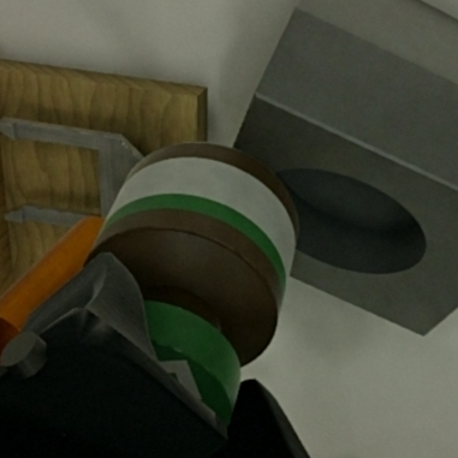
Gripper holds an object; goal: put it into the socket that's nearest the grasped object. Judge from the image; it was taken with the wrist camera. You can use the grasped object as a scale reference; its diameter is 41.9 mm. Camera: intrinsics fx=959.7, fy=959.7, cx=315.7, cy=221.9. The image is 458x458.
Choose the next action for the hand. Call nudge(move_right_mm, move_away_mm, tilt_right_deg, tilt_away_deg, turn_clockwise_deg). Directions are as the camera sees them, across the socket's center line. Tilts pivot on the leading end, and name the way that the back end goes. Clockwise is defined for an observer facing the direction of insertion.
nudge(29.3, 5.9, -5, 23, 0)

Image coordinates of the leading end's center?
(211, 213)

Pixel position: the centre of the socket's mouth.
(339, 224)

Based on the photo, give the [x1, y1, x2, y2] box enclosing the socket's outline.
[255, 168, 426, 274]

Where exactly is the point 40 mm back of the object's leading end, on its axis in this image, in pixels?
(168, 333)

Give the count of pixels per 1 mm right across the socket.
4.0

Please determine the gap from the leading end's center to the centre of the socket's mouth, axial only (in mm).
14.1 mm

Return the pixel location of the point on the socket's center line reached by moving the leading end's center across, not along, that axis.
(320, 272)

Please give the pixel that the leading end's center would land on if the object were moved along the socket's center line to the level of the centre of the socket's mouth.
(233, 166)

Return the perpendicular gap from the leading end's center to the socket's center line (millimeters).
29.9 mm
